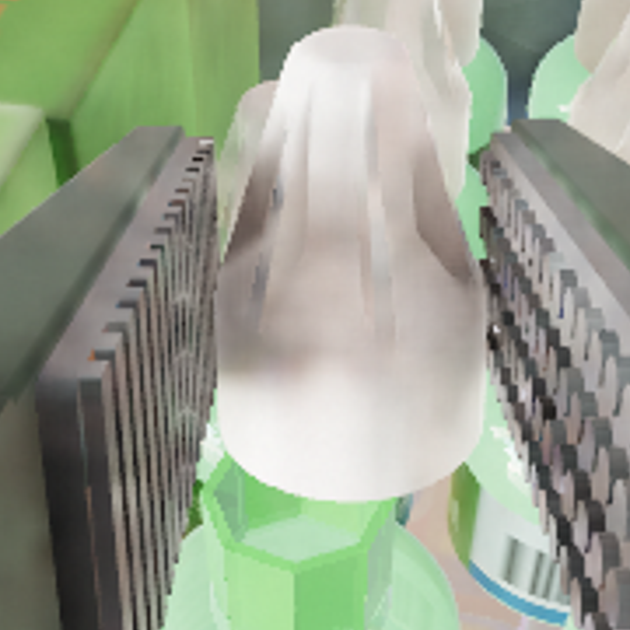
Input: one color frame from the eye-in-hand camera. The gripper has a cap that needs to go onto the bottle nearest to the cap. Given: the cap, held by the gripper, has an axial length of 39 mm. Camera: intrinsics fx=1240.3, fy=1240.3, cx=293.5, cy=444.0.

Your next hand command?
Swing the cap's top 8° closer to the camera, pivoting on its lower end. Move the cap 5.4 mm left. Then push it straight on.
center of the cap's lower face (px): [350, 415]
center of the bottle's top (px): [298, 493]
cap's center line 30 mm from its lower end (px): [349, 146]

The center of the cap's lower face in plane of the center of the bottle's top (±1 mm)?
no
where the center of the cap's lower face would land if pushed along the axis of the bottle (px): [348, 489]
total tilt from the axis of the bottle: 9°
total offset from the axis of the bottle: 5.5 mm
